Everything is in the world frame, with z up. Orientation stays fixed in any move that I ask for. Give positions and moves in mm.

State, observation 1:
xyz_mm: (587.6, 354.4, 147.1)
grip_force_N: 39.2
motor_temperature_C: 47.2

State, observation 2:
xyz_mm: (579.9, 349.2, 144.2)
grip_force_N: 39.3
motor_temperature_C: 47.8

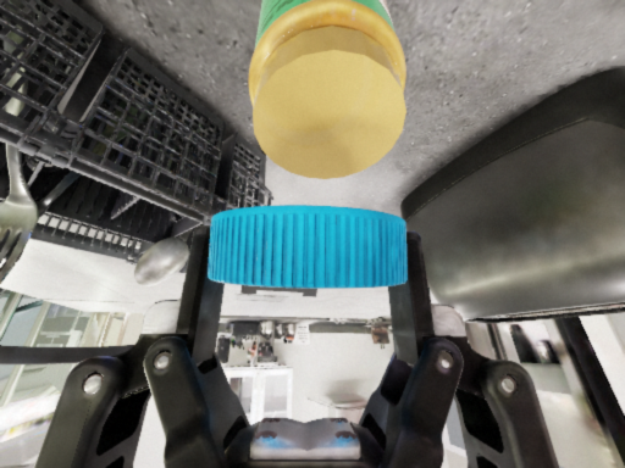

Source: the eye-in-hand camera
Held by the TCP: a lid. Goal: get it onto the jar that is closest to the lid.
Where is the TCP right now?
(579.9, 349.2, 144.2)
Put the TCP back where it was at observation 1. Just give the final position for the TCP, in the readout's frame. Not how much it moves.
(587.6, 354.4, 147.1)
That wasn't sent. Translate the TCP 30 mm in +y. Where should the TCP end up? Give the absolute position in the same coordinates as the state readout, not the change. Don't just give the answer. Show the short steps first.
Now at (579.9, 349.2, 144.2)
Move by (0.0, 30.0, 0.0)
x: 579.9 + 0.0 = 579.9
y: 349.2 + 30.0 = 379.2
z: 144.2 + 0.0 = 144.2
=> (579.9, 379.2, 144.2)
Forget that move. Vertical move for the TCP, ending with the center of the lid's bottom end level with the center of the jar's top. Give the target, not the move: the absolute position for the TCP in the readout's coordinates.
(579.9, 349.2, 100.6)
